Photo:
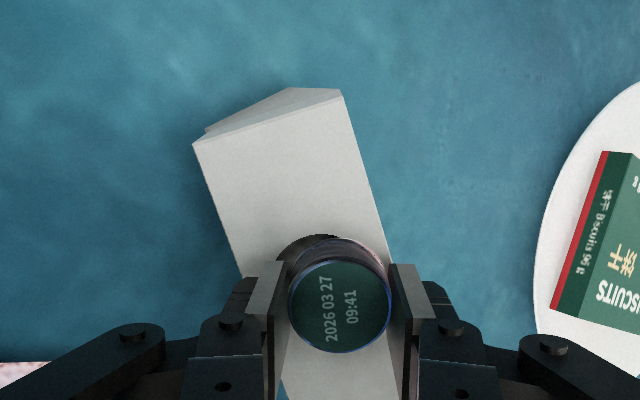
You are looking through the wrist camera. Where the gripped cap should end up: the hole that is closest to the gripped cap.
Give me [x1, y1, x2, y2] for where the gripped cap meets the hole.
[240, 140, 500, 400]
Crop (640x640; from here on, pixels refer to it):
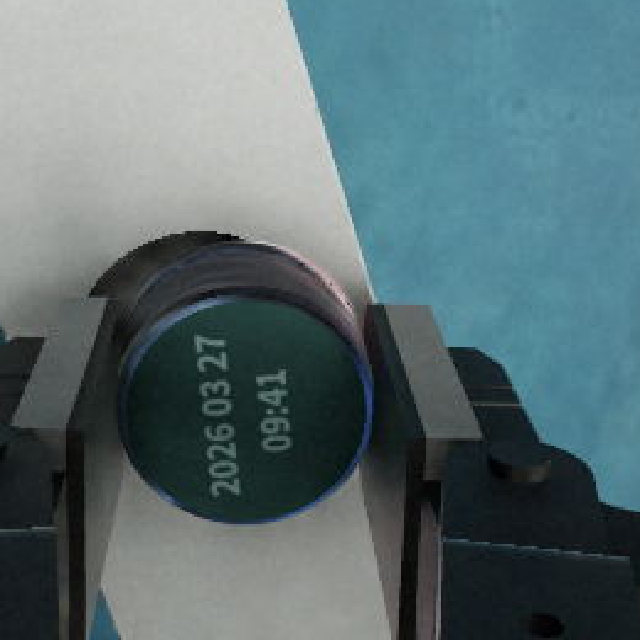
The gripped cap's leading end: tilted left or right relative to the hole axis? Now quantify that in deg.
0 degrees
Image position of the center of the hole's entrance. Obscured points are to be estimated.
(200, 351)
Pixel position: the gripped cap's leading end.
(241, 353)
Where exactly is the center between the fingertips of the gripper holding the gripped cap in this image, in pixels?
(244, 404)
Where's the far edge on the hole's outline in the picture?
(205, 465)
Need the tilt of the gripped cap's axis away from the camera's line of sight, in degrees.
24 degrees
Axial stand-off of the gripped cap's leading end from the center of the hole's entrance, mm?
1.2 mm
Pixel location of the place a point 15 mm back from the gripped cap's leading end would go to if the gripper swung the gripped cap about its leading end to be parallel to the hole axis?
(246, 410)
